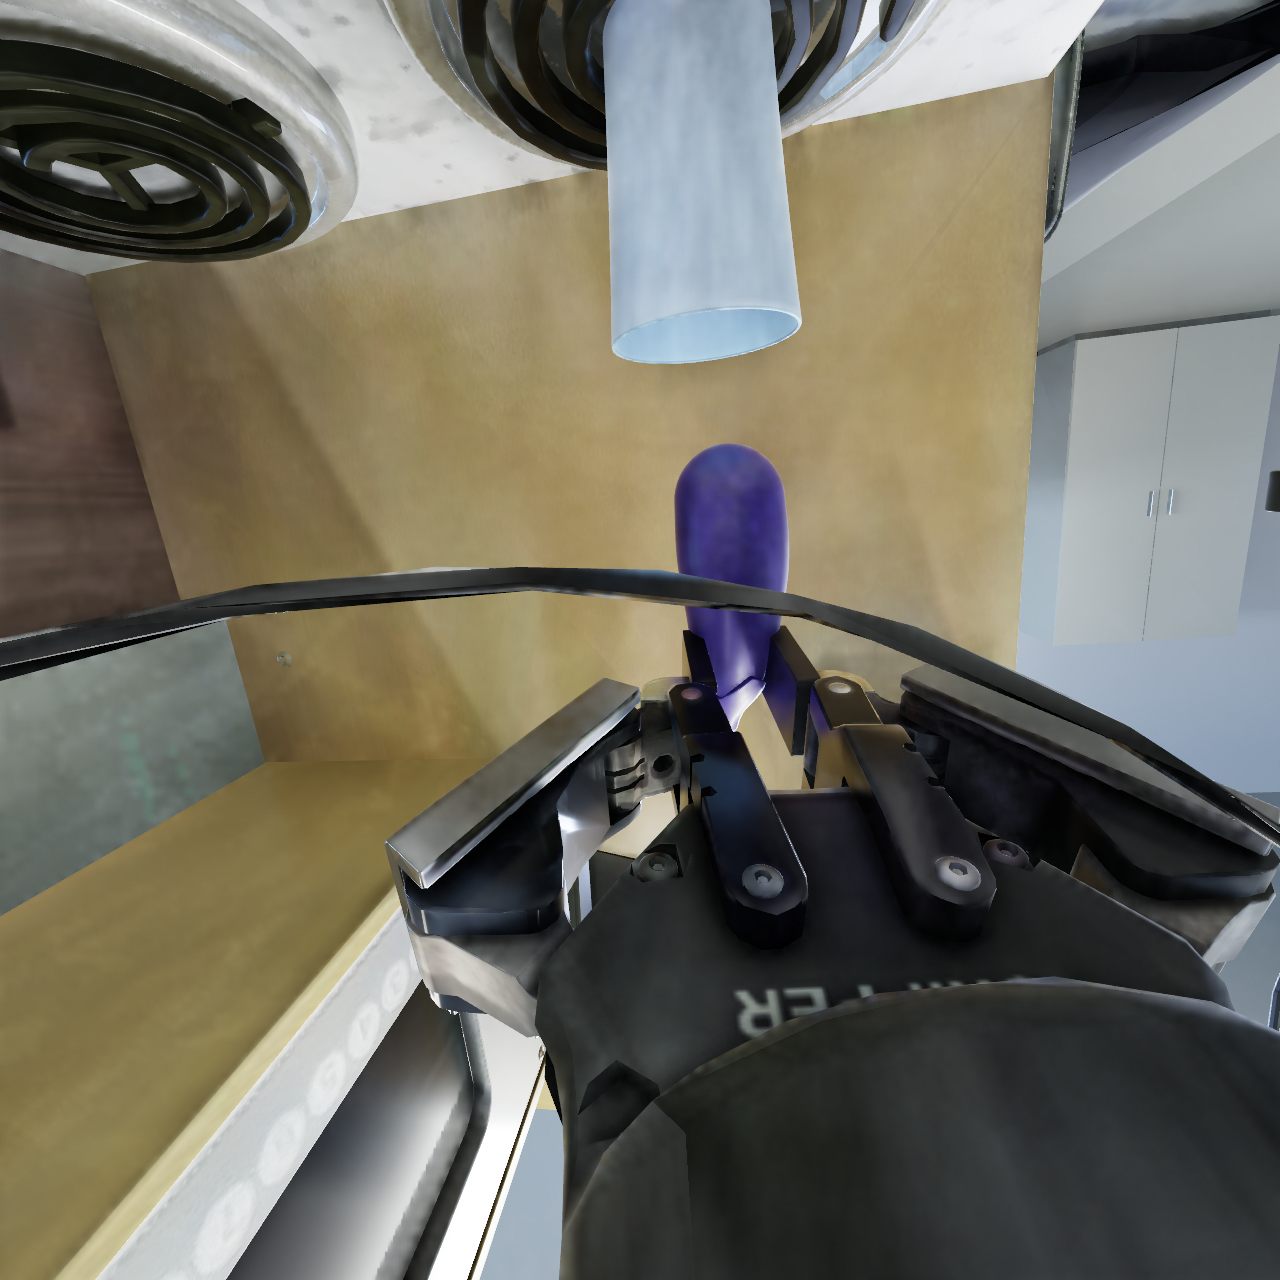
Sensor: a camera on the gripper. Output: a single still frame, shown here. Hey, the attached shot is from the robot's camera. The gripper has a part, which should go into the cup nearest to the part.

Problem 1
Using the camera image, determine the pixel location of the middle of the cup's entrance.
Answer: (704, 339)

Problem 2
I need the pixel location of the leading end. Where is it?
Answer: (724, 443)

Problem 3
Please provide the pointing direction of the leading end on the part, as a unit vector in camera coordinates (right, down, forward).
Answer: [-0.10, -0.95, -0.31]

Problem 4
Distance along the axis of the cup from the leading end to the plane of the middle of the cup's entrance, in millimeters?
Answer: 26.0 mm

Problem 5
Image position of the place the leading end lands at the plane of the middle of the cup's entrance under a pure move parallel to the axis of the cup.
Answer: (718, 337)

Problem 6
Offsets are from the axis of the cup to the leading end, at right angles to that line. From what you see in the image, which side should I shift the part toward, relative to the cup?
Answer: The left

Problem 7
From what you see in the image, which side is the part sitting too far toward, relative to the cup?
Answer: The right

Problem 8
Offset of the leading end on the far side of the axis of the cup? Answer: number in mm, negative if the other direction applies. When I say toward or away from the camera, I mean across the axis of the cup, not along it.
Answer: -0.4

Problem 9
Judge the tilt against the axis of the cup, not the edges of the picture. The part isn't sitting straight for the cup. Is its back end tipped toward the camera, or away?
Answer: Away

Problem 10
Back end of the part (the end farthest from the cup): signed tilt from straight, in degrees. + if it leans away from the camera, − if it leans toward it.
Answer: 4°

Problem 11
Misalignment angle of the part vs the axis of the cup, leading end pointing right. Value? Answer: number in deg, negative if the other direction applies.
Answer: 0
